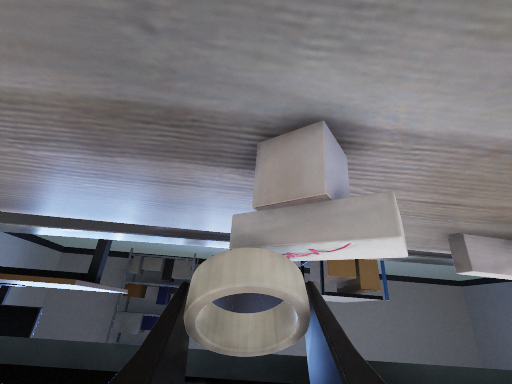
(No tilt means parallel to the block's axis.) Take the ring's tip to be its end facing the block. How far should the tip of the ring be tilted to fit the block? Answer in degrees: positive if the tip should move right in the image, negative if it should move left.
+7.6°

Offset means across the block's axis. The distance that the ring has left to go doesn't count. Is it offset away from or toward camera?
Away

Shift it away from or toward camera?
Toward

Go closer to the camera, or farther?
Closer.

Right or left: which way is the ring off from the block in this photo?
It's off to the left.

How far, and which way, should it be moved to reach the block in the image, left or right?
24.7 mm right

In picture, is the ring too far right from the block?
No

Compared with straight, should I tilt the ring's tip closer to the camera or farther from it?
Closer to the camera.
